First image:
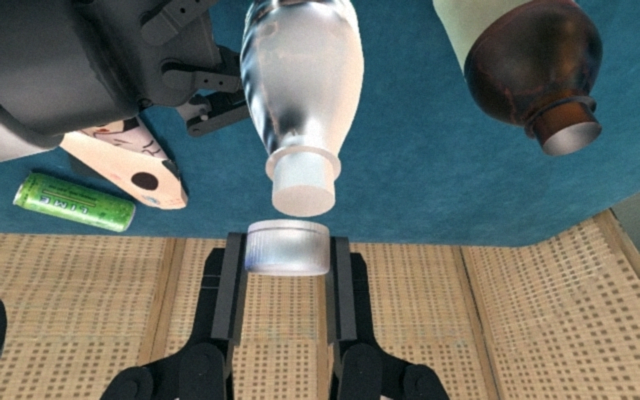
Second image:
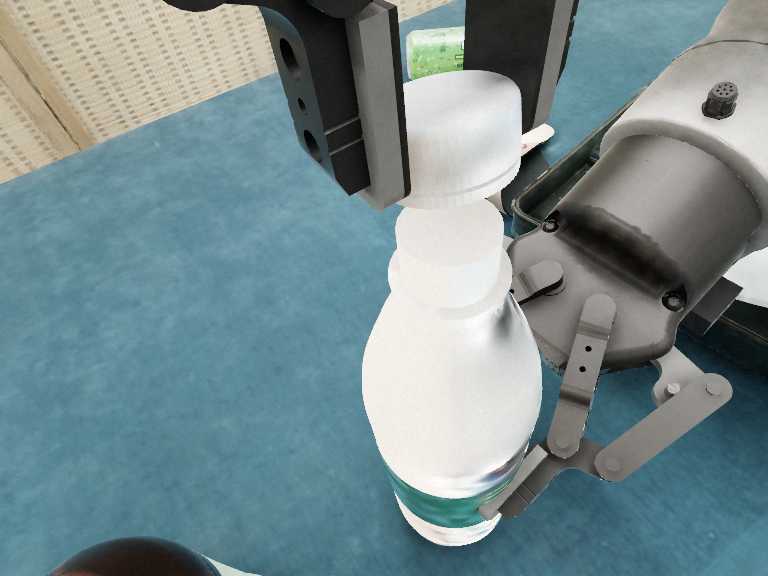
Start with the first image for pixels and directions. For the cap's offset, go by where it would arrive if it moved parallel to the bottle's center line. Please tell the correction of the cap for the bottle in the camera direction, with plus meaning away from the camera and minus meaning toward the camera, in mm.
-6.7 mm

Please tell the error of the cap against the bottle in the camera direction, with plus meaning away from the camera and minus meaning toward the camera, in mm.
+6.7 mm

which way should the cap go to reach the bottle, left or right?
right

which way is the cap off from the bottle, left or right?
left

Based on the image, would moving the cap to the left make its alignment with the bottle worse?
Yes

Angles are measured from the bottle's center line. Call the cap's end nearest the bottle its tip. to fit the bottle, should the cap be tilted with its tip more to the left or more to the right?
left

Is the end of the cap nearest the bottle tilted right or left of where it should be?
right

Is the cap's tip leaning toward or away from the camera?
It's leaning toward the camera.
